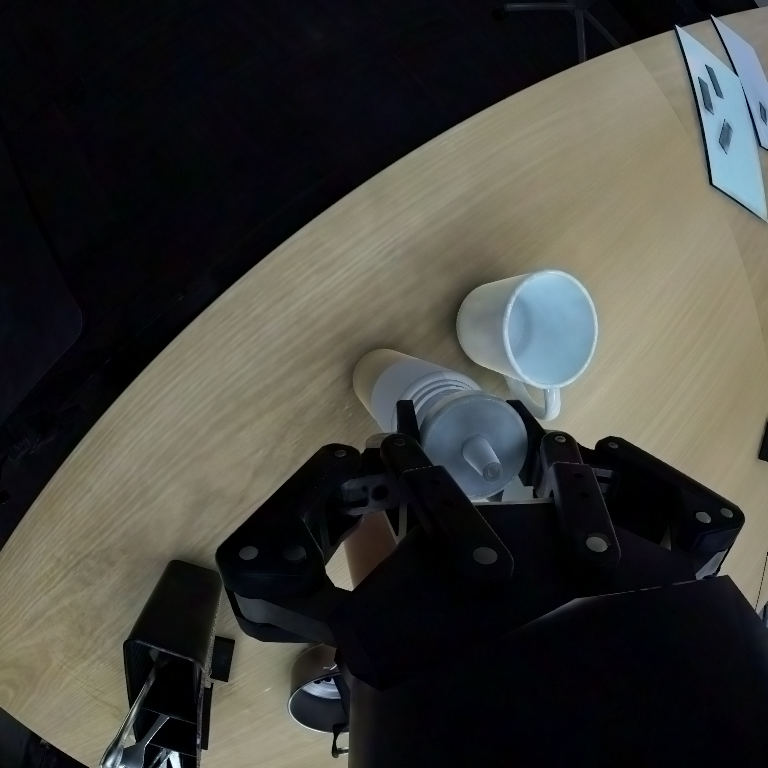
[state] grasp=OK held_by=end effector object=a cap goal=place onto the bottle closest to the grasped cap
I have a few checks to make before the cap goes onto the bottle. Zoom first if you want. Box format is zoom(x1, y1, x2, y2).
zoom(340, 360, 560, 580)
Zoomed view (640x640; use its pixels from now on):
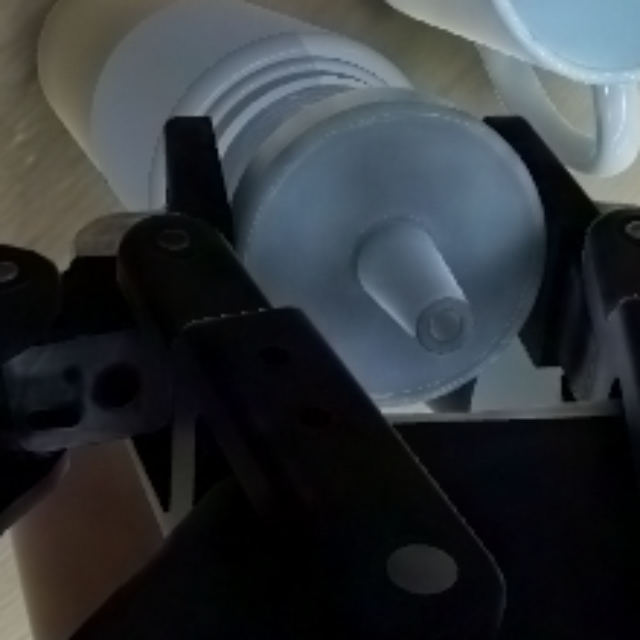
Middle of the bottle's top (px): [333, 209]
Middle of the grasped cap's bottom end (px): [378, 238]
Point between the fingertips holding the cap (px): [342, 169]
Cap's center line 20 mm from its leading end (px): [415, 285]
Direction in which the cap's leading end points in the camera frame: [0.00, -0.12, 0.99]
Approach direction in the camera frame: [-0.21, -0.16, 0.96]
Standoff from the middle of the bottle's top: 19.9 mm
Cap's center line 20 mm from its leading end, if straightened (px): [448, 289]
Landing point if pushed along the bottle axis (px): [322, 197]

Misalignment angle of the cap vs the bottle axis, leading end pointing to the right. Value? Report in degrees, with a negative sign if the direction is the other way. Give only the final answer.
+12

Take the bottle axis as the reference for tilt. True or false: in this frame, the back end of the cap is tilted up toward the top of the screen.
True

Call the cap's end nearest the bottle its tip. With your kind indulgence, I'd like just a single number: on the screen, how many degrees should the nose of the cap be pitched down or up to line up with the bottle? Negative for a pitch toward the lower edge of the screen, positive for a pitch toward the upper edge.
+2°

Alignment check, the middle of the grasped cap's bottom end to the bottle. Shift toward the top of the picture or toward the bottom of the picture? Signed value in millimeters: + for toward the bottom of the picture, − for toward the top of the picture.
+1.9

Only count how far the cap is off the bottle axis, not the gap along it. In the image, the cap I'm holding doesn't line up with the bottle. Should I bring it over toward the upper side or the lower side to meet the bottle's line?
lower
